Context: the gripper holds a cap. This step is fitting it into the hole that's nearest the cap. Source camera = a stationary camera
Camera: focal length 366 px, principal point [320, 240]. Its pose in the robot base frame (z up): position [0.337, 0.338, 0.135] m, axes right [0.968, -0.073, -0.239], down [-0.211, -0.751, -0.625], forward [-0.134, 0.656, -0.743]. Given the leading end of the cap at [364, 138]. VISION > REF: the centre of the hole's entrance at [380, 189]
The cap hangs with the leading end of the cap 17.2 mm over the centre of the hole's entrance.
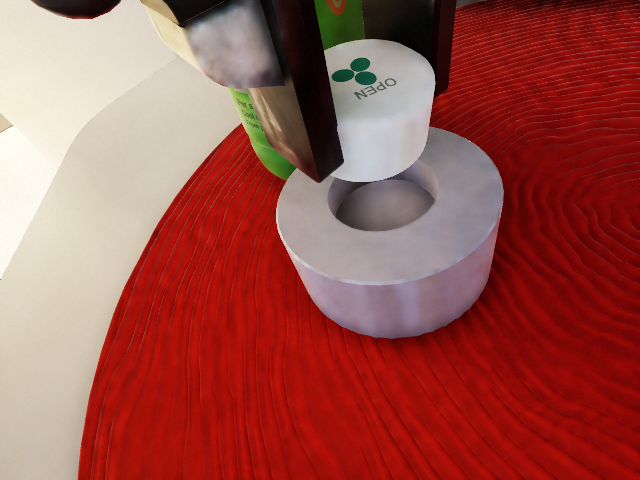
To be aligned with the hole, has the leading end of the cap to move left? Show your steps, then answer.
Bottom at [364, 138], hole at [380, 189]
Gap along the axis ≈ 17.2 mm
Pushed straight in, it lands at [373, 188]
Its miss has a component of 7.0 px left
Scale that way ≈ 3.56 px/mm
Offset = 7.0 / 3.56 = 2.0 mm
Answer: No

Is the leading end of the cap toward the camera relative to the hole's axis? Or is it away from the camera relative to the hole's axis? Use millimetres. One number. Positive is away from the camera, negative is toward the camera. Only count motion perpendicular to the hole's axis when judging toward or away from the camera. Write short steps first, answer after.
Bottom at [364, 138], hole at [380, 189]
Gap along the axis ≈ 17.2 mm
Pushed straight in, it lands at [373, 188]
Its miss has a component of 2.3 px away from the camera
Scale that way ≈ 2.39 px/mm
Offset = 2.3 / 2.39 = 1.0 mm
Answer: 1.0

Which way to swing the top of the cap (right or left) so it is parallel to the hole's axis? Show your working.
Bottom at [364, 138]
10 mm back along its center line: [363, 105]
If it were straight, that would be at [358, 102]
The difference has a component of 5.1 px right
At about 4.42 px/mm, that's 5.1 / 4.42 = 1.2 mm
Its top leans asin(1.2 / 10) = 7° that way, so its bottom points left
Answer: Left

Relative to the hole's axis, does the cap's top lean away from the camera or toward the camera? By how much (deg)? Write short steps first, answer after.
Bottom at [364, 138]
10 mm back along its center line: [363, 105]
If it were straight, that would be at [358, 102]
The difference has a component of 3.4 px toward the camera
At about 2.31 px/mm, that's 3.4 / 2.31 = 1.5 mm
Its top leans asin(1.5 / 10) = 9° that way, so its bottom points away from the camera
Answer: Toward, 9 degrees

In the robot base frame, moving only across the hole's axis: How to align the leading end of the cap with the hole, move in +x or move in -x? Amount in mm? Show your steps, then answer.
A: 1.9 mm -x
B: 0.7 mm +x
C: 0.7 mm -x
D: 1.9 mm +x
Move right ≈ 2.0 mm, along [1.00, -0.06, 0.00]
Move away from the camera ≈ -1.0 mm, along [0.06, 1.00, 0.00]
x: 2.0 × 1.0 + -1.0 × 0.06 = 1.9 mm
Answer: D

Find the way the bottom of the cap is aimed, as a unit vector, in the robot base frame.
[-0.11, 0.15, -0.98]
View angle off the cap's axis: 47 degrees
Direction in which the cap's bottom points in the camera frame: [0.12, 0.52, 0.85]
